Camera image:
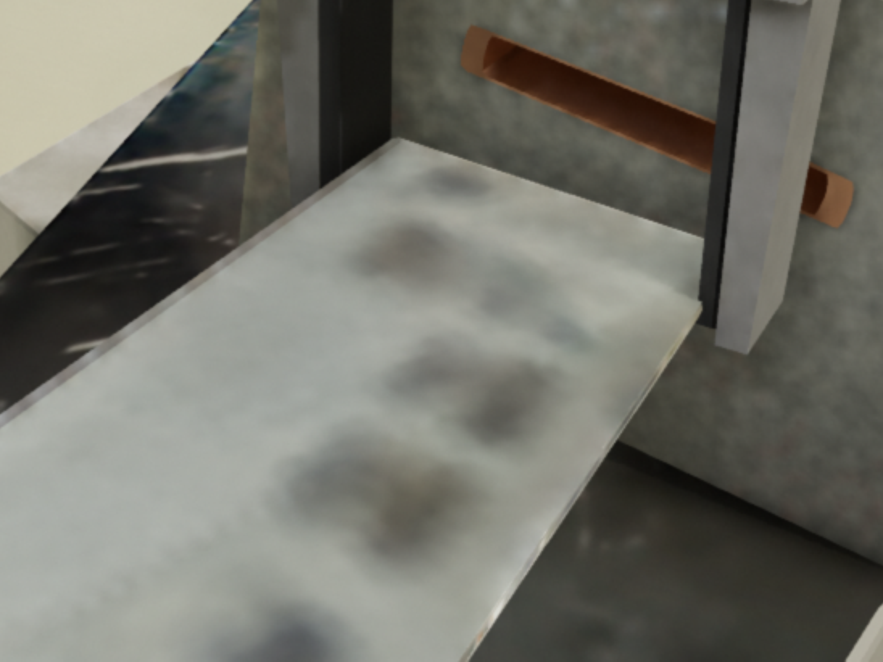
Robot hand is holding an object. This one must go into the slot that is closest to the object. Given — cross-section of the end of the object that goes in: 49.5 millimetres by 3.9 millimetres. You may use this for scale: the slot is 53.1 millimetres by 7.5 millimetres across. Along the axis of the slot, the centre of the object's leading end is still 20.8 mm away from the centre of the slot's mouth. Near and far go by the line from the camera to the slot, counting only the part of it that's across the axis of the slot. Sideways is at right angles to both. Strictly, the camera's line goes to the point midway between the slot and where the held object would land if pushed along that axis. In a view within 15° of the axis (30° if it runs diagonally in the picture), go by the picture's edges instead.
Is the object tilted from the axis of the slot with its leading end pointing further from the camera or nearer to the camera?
Further
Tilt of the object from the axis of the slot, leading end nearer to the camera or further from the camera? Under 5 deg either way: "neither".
Further
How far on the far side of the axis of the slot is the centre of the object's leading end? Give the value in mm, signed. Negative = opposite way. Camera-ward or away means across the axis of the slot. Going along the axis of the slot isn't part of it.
+4.2
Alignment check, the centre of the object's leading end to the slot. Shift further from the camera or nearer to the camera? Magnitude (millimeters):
Nearer, 4.2 mm
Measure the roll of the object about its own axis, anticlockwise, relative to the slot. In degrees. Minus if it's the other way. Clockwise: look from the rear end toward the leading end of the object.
+3
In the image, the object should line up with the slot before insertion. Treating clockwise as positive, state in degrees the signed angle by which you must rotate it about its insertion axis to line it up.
+3°
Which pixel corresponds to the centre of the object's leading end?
[559, 198]
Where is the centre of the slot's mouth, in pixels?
[649, 120]
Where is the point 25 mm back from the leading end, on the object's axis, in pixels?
[476, 281]
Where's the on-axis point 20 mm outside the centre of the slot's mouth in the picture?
[584, 182]
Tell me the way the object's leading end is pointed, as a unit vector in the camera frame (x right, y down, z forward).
[0.35, -0.30, 0.89]
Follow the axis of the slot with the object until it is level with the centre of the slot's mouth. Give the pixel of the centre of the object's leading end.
[628, 134]
